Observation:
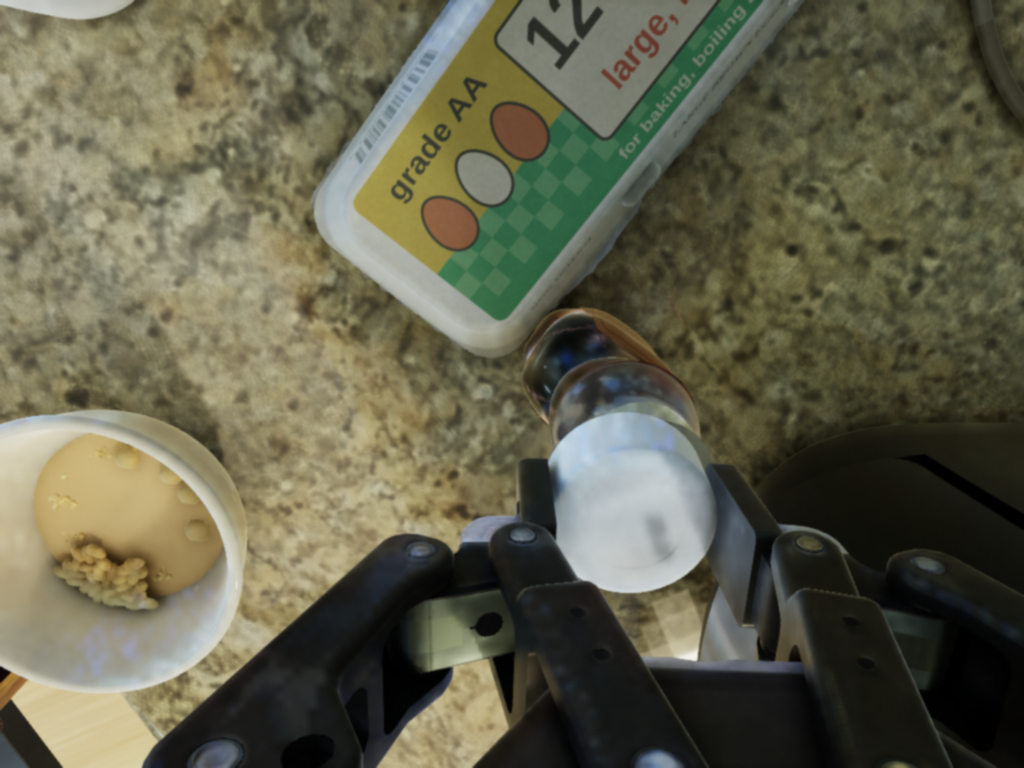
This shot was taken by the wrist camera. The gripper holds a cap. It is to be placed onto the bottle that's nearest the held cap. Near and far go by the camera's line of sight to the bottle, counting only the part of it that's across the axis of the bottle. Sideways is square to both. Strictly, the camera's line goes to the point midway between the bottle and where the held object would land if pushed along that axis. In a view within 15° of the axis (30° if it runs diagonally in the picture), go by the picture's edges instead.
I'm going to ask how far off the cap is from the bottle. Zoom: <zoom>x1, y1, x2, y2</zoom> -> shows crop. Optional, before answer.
<zoom>460, 250, 860, 650</zoom>
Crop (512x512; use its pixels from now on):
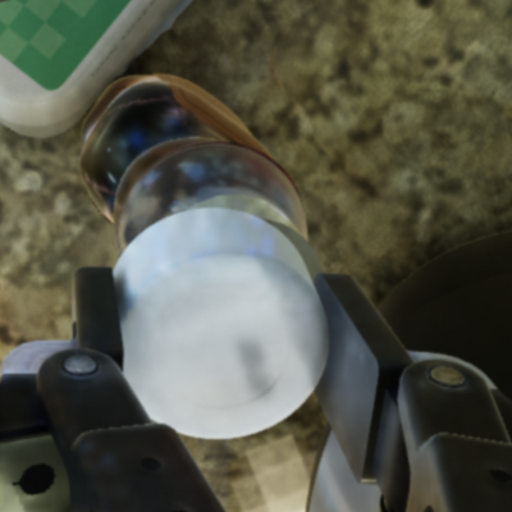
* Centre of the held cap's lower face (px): (208, 302)
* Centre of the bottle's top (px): (245, 293)
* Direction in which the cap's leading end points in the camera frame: [0.03, -0.31, 0.95]
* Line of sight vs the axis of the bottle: 28°
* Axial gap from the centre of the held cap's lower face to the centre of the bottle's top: 15.9 mm
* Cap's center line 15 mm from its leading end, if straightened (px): (224, 337)
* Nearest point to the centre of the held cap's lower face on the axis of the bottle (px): (263, 325)
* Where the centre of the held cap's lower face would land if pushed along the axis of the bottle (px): (193, 271)
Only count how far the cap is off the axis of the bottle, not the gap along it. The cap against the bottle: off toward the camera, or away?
toward the camera
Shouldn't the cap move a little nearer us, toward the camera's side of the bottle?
No
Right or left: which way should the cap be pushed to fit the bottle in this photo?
It should be pushed to the right.
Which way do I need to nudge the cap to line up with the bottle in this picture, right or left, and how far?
Right, 7.8 mm
